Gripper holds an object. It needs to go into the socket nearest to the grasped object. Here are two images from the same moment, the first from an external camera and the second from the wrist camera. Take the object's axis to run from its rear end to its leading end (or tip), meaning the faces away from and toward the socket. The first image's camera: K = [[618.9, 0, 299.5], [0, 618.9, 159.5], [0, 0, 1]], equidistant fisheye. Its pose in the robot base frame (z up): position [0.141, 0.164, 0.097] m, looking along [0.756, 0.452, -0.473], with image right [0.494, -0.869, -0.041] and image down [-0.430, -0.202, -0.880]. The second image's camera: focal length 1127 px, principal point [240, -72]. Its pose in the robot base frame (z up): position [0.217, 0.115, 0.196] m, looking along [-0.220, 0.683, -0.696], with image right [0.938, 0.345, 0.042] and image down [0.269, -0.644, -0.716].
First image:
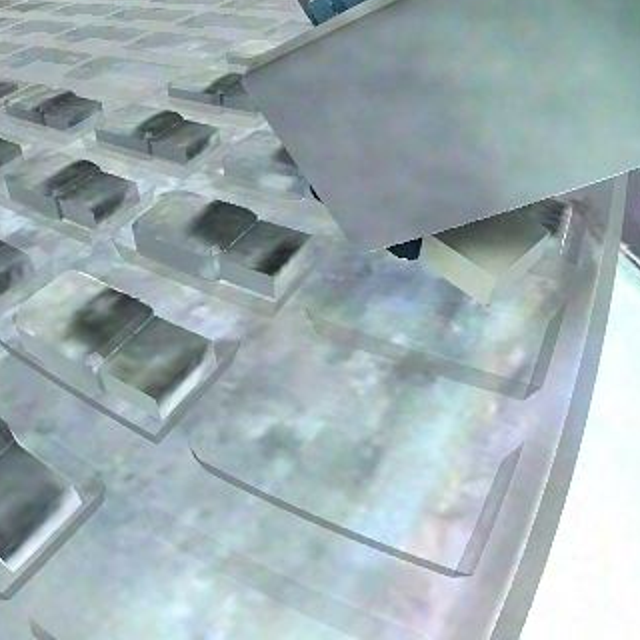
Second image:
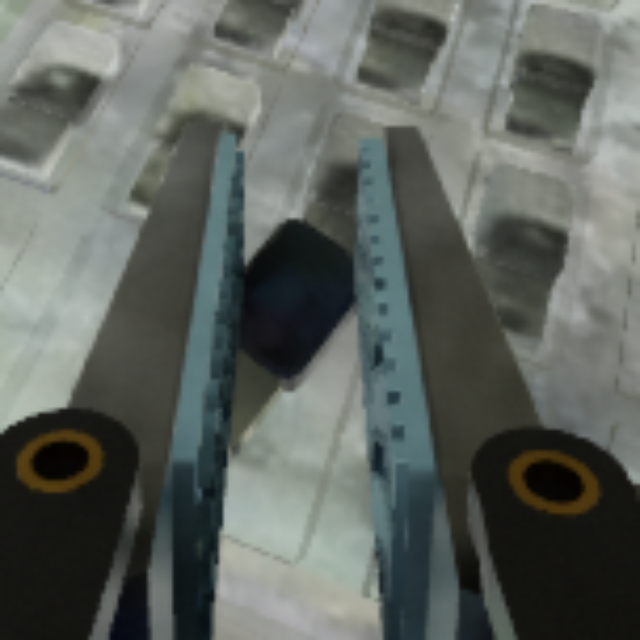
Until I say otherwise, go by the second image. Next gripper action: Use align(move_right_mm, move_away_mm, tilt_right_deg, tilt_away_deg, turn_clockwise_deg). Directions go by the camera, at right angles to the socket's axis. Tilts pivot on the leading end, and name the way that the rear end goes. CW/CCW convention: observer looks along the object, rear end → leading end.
align(2.2, -3.6, 4, 7, -19)
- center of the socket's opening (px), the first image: [440, 304]
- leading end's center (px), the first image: [419, 228]
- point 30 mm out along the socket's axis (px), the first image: [459, 108]
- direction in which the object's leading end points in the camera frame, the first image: [-0.05, 0.83, 0.56]
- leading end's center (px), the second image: [268, 341]
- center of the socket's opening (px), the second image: [274, 414]
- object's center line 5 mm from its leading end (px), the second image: [267, 327]
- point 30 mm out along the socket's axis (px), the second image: [289, 312]
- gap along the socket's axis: 14 mm
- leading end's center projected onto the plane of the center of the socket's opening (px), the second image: [262, 387]
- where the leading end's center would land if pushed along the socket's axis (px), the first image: [412, 311]
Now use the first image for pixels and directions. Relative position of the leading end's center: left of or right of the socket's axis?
left
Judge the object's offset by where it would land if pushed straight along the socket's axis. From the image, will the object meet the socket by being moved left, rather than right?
No
